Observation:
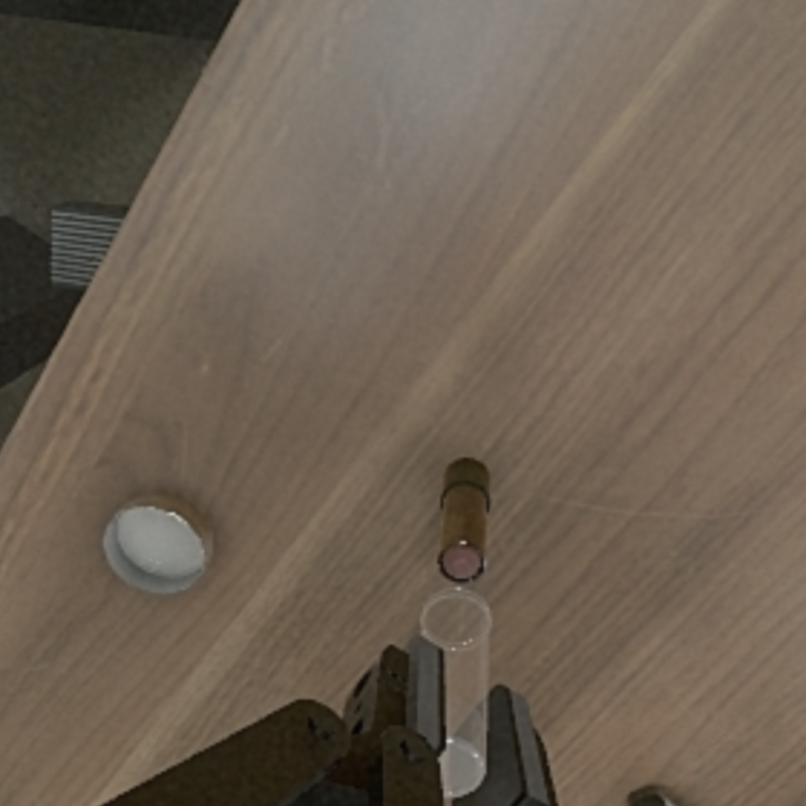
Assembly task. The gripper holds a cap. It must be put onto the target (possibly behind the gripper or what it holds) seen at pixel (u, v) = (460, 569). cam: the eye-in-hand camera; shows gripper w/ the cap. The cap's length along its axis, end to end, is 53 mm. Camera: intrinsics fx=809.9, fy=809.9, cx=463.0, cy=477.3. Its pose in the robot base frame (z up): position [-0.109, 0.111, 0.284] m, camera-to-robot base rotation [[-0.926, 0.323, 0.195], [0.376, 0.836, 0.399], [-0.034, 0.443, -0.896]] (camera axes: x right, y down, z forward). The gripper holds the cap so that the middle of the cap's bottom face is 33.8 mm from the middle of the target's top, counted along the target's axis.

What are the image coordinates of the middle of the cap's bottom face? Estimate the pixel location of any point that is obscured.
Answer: (456, 616)

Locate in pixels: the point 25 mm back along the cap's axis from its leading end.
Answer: (451, 679)

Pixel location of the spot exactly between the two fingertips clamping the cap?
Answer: (446, 712)

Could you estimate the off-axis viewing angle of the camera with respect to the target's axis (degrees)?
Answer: 33°

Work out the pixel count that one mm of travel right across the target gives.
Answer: 3.3

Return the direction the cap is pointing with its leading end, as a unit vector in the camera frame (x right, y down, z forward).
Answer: [0.04, -0.45, 0.89]

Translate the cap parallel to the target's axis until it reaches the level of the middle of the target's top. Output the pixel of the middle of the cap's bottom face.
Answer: (461, 549)

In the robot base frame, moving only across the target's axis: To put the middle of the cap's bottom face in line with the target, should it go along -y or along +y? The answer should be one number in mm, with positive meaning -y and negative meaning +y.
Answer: -6.4

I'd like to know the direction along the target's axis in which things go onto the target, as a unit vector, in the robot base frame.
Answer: [0.00, 0.00, -1.00]

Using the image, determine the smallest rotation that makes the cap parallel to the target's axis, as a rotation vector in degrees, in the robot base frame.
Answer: [0, 0, 0]

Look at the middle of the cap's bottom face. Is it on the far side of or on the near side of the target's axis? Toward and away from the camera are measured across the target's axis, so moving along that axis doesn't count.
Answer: Near side

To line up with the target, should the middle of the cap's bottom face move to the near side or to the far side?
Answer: Far side

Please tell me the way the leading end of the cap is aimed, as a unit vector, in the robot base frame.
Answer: [-0.01, 0.00, -1.00]
